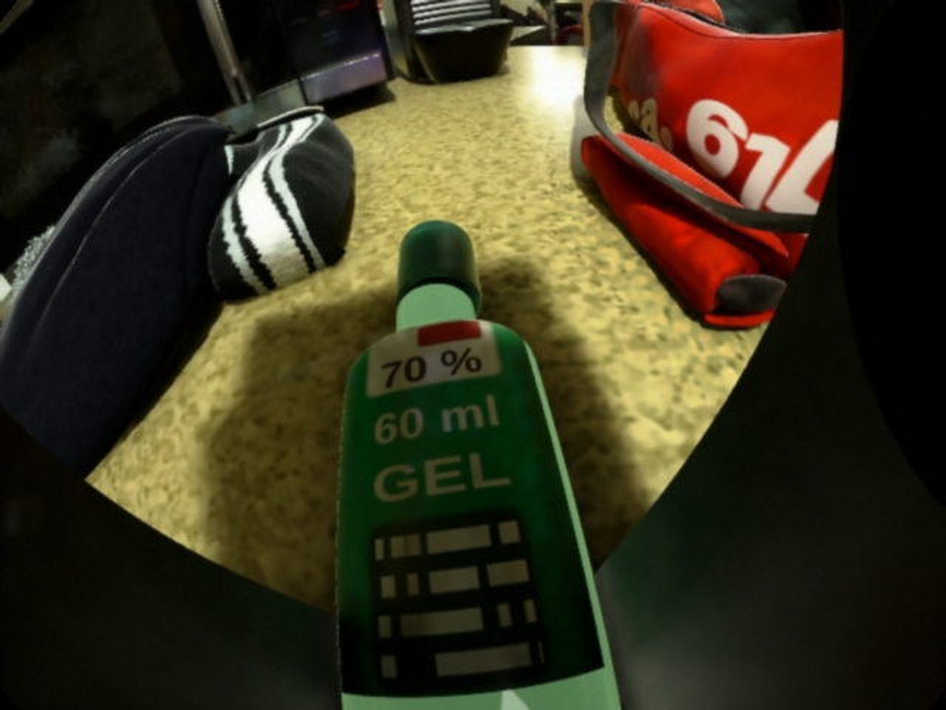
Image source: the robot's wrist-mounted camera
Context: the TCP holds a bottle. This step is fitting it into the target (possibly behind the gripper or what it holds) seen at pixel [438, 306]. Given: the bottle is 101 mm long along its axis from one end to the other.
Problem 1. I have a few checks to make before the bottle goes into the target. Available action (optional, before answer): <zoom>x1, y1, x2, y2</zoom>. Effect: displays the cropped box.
<zoom>180, 250, 610, 680</zoom>
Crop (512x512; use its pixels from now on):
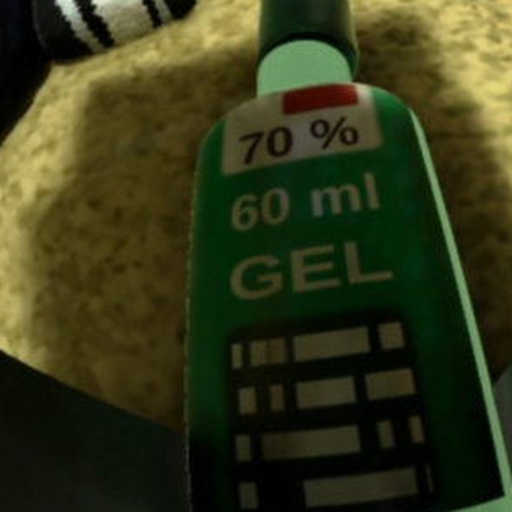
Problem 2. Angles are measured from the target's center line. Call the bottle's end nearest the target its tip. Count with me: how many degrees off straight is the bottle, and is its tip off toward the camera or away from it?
3 degrees, away from the camera.
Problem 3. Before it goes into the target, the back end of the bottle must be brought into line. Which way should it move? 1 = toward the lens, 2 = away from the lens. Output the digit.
2
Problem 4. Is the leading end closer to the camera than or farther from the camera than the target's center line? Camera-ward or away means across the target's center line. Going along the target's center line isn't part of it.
Closer
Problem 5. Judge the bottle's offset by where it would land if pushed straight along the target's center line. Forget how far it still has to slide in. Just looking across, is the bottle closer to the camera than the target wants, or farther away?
closer
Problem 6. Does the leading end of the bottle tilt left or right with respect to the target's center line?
Left
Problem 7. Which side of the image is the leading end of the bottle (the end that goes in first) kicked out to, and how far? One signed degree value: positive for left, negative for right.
2°
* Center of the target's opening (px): (307, 67)
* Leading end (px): (303, 77)
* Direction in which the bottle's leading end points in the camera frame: [-0.12, -0.73, 0.67]
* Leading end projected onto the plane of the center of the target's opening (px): (303, 61)
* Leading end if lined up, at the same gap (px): (308, 83)
